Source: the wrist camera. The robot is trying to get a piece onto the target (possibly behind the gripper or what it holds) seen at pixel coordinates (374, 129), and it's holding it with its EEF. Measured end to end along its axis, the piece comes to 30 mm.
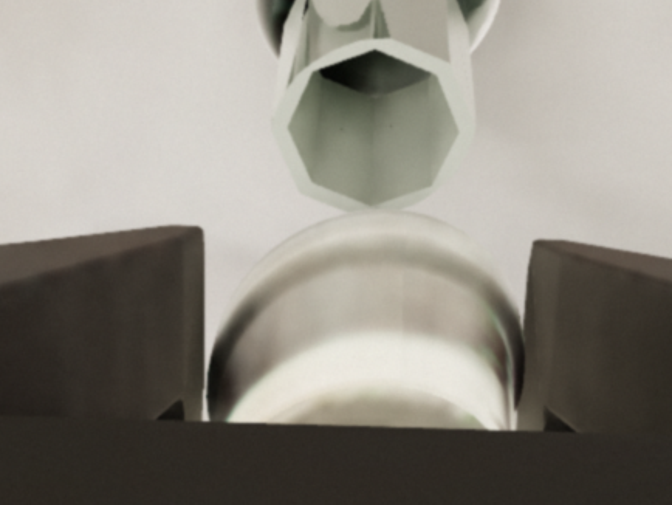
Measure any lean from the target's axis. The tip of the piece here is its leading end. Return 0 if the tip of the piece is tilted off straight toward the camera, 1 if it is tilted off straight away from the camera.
1
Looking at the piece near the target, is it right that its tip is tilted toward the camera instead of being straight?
No
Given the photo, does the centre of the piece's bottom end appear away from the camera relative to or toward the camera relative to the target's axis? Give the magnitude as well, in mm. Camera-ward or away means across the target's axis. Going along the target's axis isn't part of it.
away, 3 mm
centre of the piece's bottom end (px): (367, 344)
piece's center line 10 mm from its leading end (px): (365, 397)
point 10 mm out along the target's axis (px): (372, 181)
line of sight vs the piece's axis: 20°
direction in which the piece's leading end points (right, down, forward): [-0.01, -0.32, 0.95]
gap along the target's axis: 31 mm
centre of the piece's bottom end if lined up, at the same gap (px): (369, 312)
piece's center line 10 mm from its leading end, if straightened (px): (364, 422)
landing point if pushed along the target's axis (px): (372, 158)
